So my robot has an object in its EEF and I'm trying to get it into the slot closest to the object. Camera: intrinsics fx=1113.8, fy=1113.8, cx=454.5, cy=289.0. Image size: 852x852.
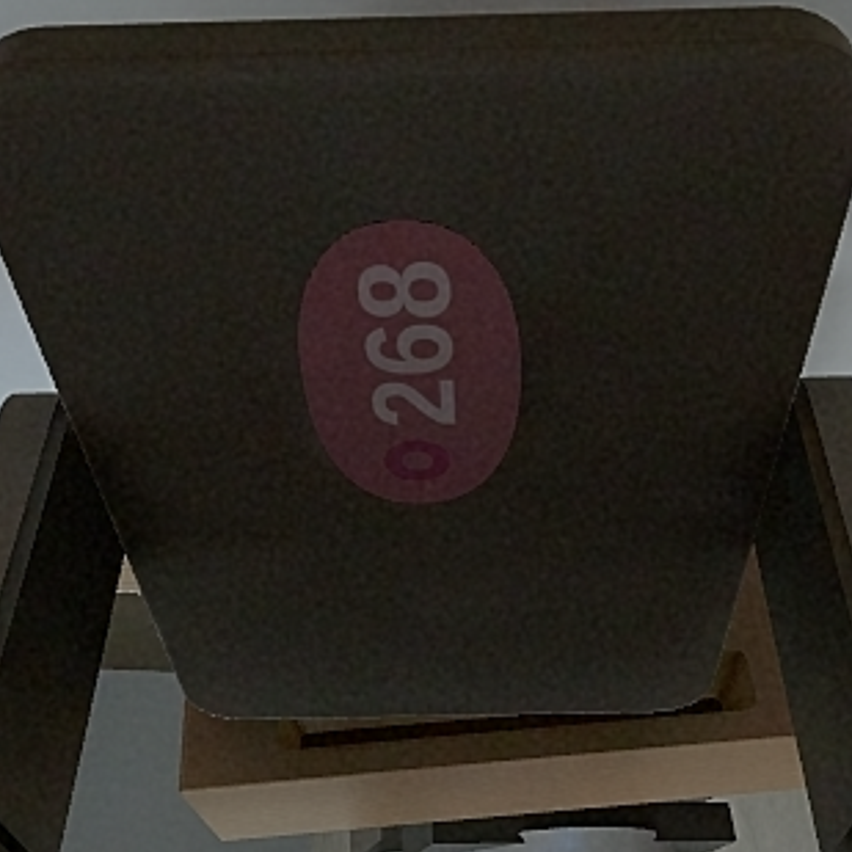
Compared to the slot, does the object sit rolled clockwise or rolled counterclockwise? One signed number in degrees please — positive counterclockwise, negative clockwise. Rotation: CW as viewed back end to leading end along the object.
-4
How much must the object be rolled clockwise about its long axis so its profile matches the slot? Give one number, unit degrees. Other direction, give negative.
-4
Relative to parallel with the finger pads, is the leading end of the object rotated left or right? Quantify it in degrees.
0°
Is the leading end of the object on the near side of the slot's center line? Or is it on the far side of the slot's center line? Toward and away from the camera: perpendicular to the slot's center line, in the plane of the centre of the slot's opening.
Near side
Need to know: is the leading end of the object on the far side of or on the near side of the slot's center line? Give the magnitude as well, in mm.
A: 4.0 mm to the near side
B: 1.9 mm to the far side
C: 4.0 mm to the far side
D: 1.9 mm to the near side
A
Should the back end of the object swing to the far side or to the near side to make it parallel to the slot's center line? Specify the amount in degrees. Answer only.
9° to the near side
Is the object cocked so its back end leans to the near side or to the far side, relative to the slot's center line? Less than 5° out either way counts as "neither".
Far side
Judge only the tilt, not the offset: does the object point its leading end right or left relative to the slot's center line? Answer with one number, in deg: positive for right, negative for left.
1
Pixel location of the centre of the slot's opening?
(517, 699)
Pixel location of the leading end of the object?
(450, 695)
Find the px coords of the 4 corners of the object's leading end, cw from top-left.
(223, 676), (679, 666), (687, 714), (216, 724)
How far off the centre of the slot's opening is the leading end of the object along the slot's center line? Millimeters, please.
14.5 mm
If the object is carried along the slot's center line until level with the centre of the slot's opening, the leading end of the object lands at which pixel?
(453, 727)
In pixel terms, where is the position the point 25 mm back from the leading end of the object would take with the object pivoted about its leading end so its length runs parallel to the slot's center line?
(445, 624)
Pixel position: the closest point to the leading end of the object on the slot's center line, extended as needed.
(519, 665)
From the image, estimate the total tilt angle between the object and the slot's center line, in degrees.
9
